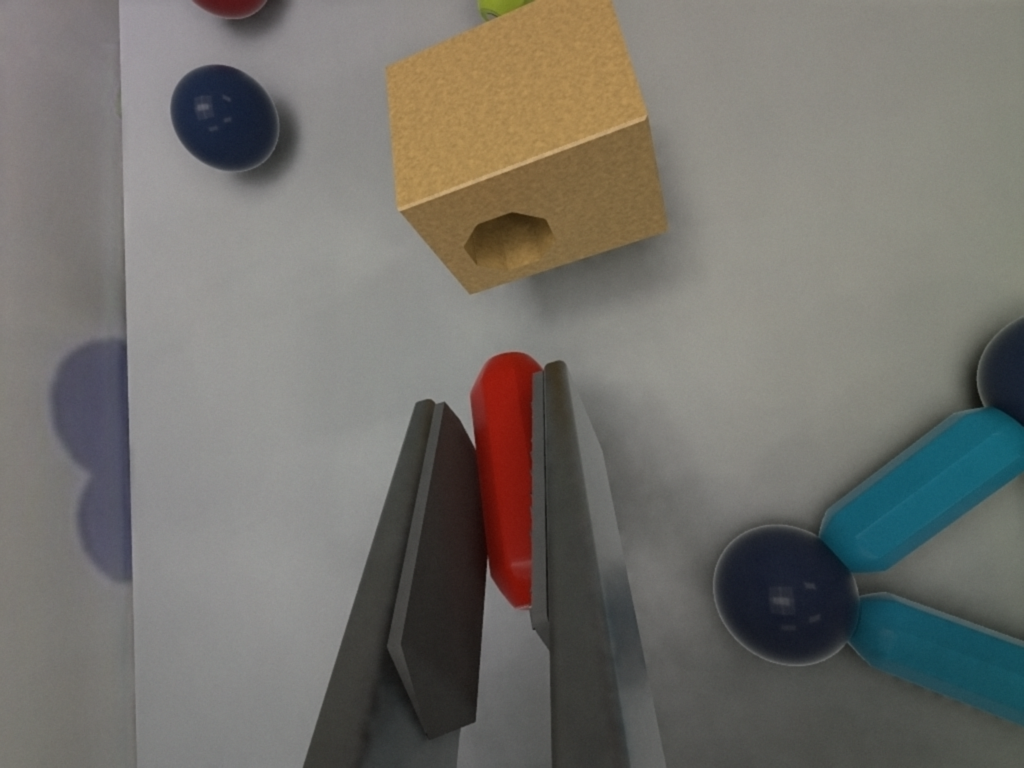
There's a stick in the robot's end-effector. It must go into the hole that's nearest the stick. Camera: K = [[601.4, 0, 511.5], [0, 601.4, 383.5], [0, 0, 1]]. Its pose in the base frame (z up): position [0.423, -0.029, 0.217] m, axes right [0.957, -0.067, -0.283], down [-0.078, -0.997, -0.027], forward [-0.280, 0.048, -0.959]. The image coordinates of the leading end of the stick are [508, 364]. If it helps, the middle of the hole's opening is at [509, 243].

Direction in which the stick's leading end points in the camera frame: [-0.13, -0.88, 0.45]
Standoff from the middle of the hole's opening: 21 mm
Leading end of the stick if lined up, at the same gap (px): [524, 329]
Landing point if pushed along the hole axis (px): [496, 283]

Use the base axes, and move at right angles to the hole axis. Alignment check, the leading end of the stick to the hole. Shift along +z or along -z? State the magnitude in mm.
12 mm +z

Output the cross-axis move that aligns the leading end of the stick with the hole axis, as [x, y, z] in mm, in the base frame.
[7.3, 5.5, 12.0]

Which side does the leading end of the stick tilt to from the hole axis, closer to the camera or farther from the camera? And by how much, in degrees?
3° farther

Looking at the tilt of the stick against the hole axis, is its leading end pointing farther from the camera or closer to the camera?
Farther

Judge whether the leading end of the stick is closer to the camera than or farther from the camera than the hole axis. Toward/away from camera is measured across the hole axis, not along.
Farther

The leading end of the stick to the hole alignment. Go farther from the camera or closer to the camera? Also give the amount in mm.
14 mm closer

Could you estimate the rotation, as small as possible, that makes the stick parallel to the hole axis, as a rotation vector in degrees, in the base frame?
[3, 0, -1]

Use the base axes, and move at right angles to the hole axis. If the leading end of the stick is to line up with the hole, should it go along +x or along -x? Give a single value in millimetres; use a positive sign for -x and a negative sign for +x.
-7
